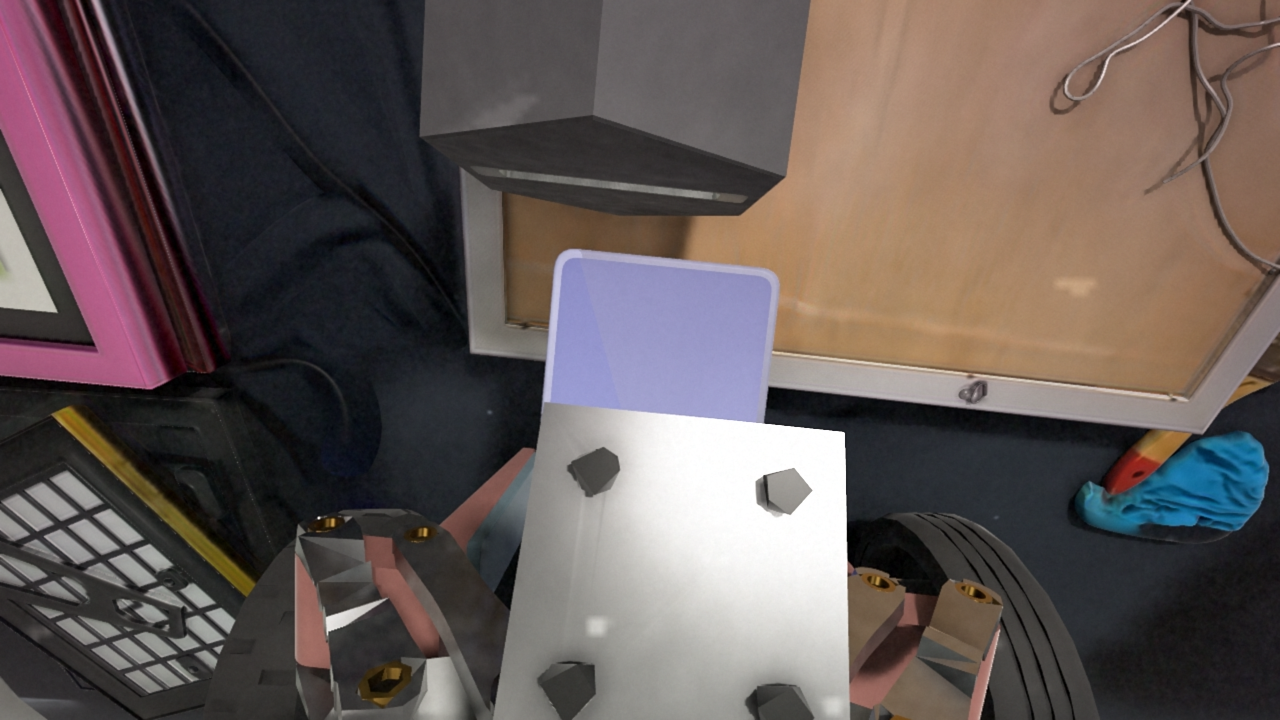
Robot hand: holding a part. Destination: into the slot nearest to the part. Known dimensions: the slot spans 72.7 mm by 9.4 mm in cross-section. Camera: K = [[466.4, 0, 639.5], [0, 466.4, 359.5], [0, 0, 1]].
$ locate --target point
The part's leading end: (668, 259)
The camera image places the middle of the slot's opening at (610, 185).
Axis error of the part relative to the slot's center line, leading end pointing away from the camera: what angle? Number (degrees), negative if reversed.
3

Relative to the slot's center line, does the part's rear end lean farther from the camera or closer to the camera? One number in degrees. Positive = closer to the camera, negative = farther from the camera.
3

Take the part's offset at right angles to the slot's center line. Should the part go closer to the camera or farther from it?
Farther

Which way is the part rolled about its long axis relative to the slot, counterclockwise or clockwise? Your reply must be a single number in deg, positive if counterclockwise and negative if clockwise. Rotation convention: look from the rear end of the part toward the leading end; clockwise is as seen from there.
1
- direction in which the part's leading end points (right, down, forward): [0.10, -0.99, -0.07]
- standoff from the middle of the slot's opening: 22.9 mm
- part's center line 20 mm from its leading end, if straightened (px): (661, 321)
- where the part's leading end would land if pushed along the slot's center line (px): (676, 186)
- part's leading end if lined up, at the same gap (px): (603, 254)
